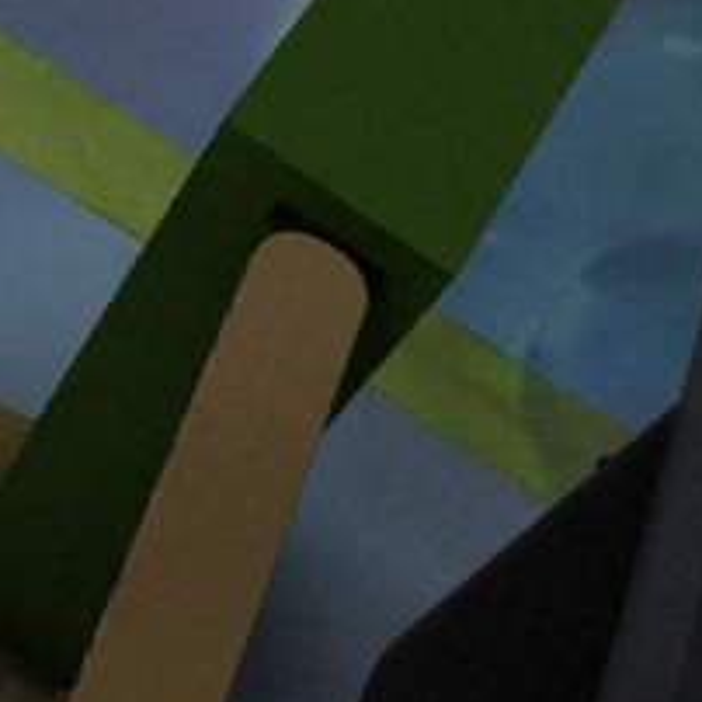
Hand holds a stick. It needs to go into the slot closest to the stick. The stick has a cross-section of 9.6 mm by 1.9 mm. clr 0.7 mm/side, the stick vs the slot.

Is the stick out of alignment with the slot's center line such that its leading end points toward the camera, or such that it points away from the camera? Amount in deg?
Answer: toward, 1 degree
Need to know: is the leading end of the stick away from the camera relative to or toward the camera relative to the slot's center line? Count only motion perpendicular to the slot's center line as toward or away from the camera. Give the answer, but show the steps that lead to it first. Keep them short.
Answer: Leading end at (321, 248), slot at (327, 248)
Gap along the axis ≈ 4.2 mm
Pushed straight in, it lands at (343, 215)
Its miss has a component of 35.9 px toward the camera
Scale that way ≈ 8.7 px/mm
Offset = 35.9 / 8.7 = 4.1 mm
So: toward
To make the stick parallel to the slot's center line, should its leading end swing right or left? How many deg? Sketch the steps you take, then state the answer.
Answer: Leading end at (321, 248)
30 mm back along its center line: (204, 553)
If it were straight, that would be at (143, 516)
The difference has a component of 71.0 px right
At about 14.52 px/mm, that's 71.0 / 14.52 = 4.9 mm
Its rear end leans asin(4.9 / 30) = 9° that way, so its leading end points left
So: right, 9 degrees
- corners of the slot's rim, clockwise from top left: (279, 198), (392, 276), (375, 297), (263, 220)
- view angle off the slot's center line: 47 degrees
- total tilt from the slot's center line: 9 degrees
